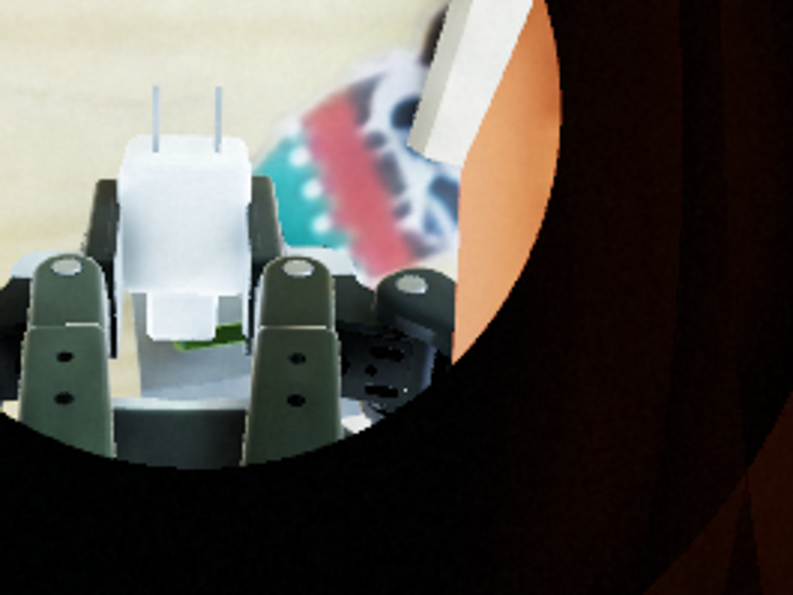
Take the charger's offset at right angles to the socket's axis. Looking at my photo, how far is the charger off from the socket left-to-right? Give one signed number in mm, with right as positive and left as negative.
-7.1 mm
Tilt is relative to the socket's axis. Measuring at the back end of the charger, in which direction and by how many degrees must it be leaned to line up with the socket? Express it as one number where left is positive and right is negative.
+8°
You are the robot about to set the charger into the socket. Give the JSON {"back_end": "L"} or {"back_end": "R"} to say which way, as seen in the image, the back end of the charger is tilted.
{"back_end": "R"}
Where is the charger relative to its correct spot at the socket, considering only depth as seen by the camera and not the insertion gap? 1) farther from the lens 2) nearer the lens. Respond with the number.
2
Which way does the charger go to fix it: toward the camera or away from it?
Away from the camera, 6.0 mm.
